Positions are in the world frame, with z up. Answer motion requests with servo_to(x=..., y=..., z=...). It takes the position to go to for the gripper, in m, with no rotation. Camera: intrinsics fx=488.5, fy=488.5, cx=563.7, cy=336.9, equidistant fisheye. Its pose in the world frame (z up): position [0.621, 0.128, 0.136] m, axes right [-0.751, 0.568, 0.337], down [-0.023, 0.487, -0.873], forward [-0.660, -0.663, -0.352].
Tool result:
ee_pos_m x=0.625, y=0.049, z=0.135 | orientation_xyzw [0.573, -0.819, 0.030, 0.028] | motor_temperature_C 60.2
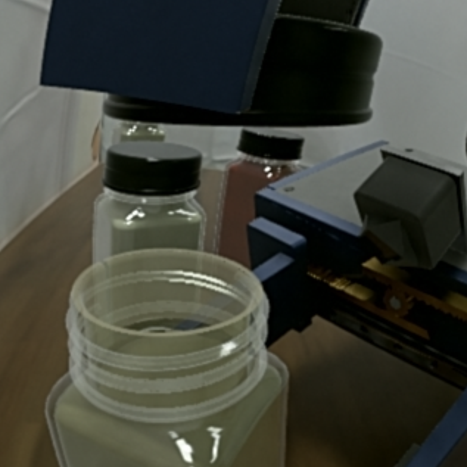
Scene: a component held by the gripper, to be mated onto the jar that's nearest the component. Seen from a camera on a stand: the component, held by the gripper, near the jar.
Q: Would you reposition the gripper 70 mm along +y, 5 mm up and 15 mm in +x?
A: servo_to(x=0.640, y=0.119, z=0.140)
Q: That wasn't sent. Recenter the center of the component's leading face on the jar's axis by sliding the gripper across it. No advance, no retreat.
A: servo_to(x=0.633, y=0.045, z=0.135)
